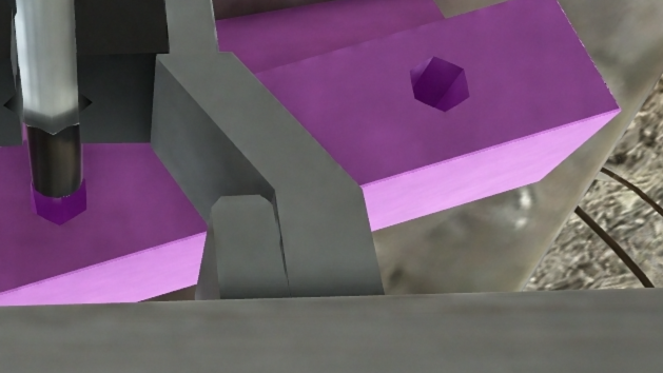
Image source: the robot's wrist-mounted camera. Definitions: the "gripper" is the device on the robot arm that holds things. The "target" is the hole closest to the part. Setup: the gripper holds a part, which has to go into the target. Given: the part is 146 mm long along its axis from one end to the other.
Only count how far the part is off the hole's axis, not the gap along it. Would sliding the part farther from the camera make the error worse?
No
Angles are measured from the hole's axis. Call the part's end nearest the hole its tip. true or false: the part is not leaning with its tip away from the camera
true
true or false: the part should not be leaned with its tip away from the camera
false
